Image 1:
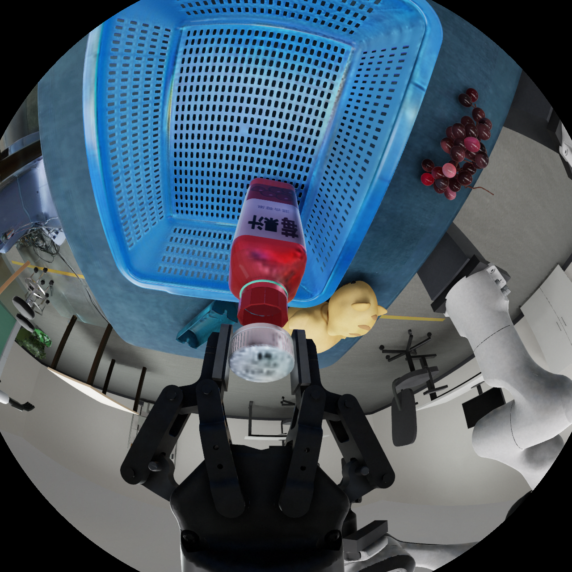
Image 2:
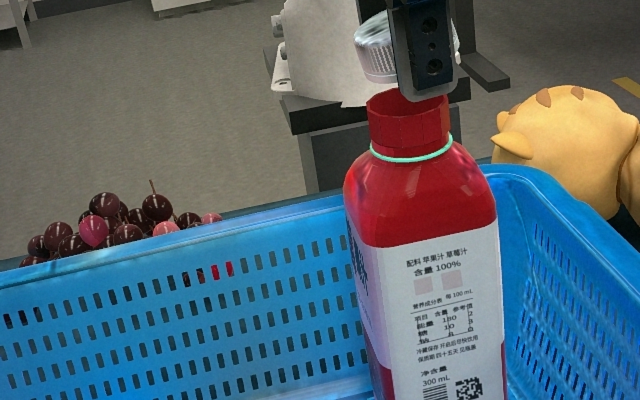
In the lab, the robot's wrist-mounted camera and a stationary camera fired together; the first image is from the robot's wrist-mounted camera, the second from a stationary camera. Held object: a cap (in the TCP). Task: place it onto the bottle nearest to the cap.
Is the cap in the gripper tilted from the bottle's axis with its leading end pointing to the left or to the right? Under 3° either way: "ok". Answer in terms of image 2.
Right
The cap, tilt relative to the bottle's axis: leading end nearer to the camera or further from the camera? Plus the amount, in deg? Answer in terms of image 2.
4° further
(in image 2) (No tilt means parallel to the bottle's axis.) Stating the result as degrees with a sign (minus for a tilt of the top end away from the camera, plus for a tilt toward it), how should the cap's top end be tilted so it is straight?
-4°
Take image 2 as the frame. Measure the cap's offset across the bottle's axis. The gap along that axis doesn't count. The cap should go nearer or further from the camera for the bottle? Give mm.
Nearer, 1.3 mm.
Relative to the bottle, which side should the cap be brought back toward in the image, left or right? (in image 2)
Left
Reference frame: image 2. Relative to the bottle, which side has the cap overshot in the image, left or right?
Right
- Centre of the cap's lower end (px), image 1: [261, 345]
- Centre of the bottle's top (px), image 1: [262, 318]
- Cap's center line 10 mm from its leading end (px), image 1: [261, 357]
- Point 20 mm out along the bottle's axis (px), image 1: [261, 345]
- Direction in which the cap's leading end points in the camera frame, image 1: [-0.07, -0.56, 0.82]
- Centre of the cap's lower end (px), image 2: [411, 58]
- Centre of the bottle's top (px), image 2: [406, 100]
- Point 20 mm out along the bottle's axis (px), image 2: [401, 55]
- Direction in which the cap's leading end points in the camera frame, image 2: [0.36, 0.80, 0.48]
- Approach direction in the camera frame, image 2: [0.14, 0.88, 0.46]
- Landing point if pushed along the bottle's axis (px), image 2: [415, 98]
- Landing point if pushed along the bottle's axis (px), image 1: [262, 322]
